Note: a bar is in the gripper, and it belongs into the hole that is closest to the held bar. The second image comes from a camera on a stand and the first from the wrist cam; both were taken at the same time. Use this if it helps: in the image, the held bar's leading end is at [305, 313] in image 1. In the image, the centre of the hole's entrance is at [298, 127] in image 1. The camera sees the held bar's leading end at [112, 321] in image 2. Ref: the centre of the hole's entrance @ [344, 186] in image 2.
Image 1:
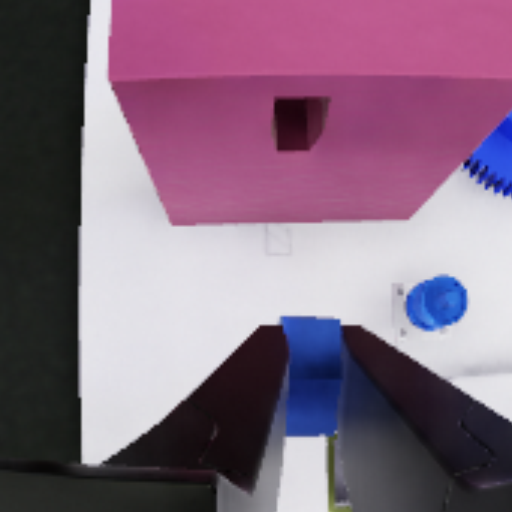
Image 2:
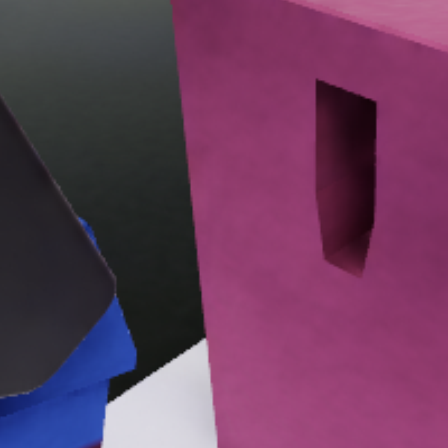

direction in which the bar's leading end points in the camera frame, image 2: [0.59, -0.16, 0.79]
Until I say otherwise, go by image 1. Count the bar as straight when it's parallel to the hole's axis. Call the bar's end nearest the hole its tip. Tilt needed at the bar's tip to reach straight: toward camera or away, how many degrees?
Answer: Toward, 16°
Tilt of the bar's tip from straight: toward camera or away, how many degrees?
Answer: Away, 16°
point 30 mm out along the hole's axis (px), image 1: [305, 284]
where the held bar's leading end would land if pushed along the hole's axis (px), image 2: [343, 187]
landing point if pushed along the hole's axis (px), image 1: [296, 127]
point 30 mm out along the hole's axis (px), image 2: [155, 297]
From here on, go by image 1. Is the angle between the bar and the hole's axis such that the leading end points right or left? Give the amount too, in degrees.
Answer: right, 1°
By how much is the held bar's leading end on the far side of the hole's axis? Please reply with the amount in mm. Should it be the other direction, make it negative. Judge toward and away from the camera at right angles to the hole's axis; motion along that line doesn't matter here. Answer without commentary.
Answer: 0
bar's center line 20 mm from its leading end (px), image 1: [307, 424]
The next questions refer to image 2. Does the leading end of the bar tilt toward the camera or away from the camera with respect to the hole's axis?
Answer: away
